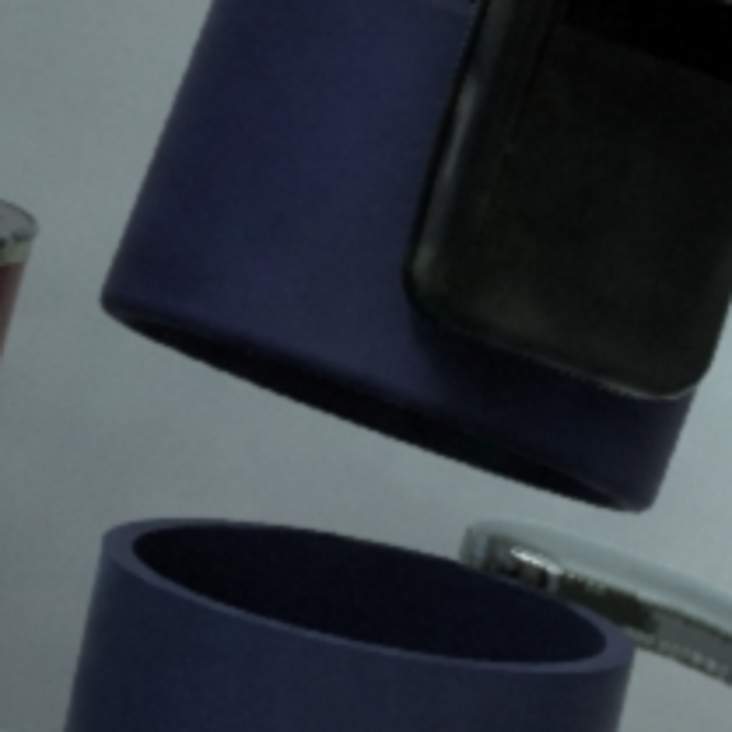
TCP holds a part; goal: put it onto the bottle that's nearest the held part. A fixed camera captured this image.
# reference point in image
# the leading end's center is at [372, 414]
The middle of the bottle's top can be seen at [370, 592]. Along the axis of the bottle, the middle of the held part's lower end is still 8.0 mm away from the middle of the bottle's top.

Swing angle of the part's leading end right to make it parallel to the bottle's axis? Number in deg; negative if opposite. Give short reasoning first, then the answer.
Leading end at [372, 414]
10 mm back along its center line: [421, 284]
If it were straight, that would be at [401, 278]
The difference has a component of 20.8 px right
At about 14.0 px/mm, that's 20.8 / 14.0 = 1.5 mm
Its top leans asin(1.5 / 10) = 9° that way, so its leading end points left
Answer: 9

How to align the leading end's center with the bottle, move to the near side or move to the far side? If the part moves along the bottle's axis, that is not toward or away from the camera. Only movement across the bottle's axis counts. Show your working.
Leading end at [372, 414], bottle at [370, 592]
Gap along the axis ≈ 8.0 mm
Pushed straight on, it lands at [349, 521]
Its miss has a component of 65.6 px to the far side
Scale that way ≈ 2.75 px/mm
Offset = 65.6 / 2.75 = 23.9 mm
Answer: Near side

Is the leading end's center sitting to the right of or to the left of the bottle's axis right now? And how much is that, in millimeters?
2.5 mm left

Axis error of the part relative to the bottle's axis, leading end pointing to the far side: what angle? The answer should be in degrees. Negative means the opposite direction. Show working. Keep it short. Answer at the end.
If it were straight, the part would be seen about 81° from end-on
It's seen about 93° from end-on
Its top leans 93 - 81 = 12° to the far side, so its leading end points to the near side
Answer: -12
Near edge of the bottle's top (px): [359, 649]
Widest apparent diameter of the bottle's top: 545 px
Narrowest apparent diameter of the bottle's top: 108 px
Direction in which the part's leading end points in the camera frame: [-0.35, 0.93, -0.08]
